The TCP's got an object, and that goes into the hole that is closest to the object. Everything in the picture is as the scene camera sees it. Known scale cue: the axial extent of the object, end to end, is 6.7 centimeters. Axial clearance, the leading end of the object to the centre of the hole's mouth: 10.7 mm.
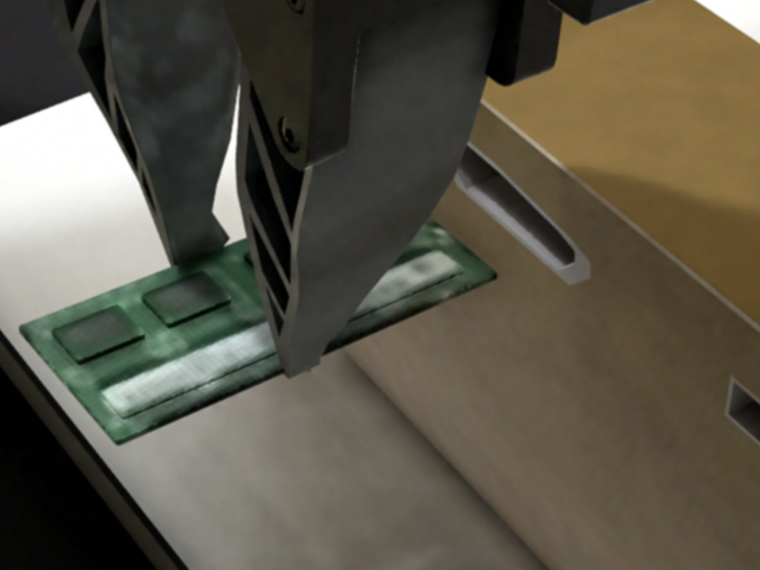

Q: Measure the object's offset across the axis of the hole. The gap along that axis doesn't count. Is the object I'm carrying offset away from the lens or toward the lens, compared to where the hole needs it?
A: It's offset away from the lens.

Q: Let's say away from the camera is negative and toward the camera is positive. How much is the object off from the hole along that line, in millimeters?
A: -3.6 mm

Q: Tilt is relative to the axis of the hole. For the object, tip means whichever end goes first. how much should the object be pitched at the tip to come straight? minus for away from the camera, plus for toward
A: +6°

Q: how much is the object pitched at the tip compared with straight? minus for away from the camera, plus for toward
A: -6°

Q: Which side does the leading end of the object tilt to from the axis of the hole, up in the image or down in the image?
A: Down
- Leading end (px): (442, 228)
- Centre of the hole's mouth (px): (507, 202)
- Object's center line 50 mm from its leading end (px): (169, 340)
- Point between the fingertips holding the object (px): (279, 307)
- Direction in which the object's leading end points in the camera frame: [0.80, -0.33, 0.50]
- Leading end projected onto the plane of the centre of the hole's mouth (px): (496, 203)
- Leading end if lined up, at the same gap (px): (452, 227)
